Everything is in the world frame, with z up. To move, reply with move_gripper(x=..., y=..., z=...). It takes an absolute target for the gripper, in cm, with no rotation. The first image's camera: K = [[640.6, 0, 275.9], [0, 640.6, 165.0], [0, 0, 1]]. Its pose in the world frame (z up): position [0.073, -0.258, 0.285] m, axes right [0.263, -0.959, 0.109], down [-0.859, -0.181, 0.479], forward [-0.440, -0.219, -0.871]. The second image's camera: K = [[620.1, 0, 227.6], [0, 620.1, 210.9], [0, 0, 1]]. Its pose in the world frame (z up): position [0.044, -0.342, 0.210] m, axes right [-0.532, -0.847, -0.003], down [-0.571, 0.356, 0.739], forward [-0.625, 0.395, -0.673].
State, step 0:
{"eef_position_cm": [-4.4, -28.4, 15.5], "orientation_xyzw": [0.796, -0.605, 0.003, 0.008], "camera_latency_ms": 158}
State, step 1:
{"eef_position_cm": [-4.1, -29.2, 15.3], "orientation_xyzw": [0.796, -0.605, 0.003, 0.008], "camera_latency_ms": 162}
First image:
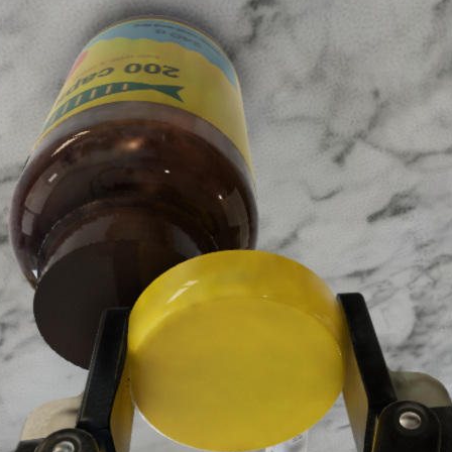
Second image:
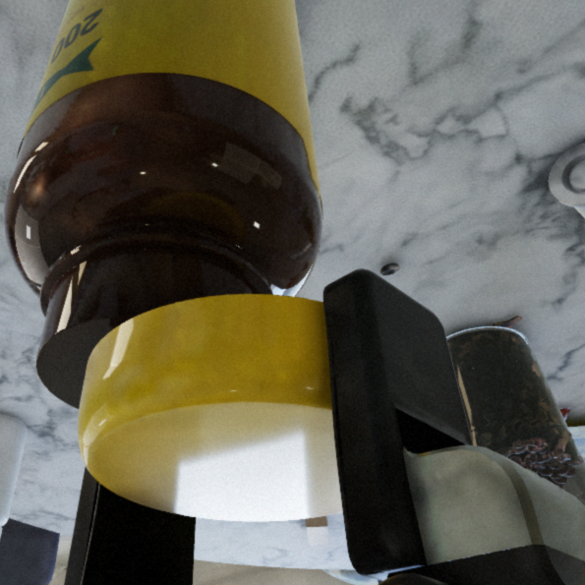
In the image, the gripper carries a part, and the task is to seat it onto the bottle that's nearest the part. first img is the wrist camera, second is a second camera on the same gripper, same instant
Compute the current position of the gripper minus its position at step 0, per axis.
[0.3, -0.8, -0.2]
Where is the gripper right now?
[-4.1, -29.2, 15.3]
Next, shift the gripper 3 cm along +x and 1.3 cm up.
move_gripper(x=-1.1, y=-29.2, z=16.6)
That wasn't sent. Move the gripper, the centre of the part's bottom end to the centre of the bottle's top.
move_gripper(x=-4.9, y=-26.4, z=14.1)
